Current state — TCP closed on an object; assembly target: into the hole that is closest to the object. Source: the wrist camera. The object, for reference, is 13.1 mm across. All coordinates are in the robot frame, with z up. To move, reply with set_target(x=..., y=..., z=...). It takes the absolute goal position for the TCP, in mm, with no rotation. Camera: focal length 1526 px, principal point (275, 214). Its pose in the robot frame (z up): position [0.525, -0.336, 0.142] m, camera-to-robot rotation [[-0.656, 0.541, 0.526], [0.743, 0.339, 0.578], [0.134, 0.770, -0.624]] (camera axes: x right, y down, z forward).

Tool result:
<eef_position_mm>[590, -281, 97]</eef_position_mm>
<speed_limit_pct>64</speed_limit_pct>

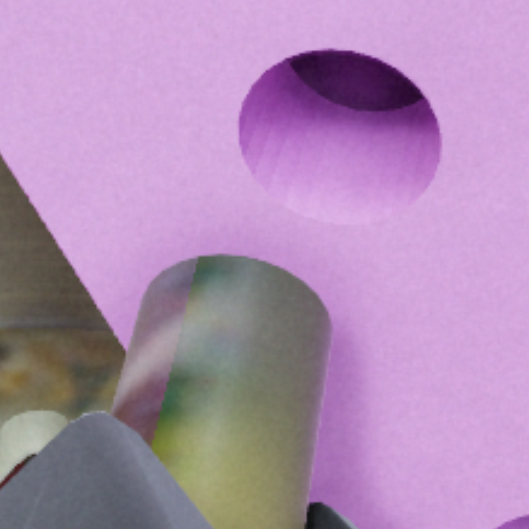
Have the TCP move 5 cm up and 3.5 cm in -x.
set_target(x=555, y=-281, z=147)
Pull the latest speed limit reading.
64%
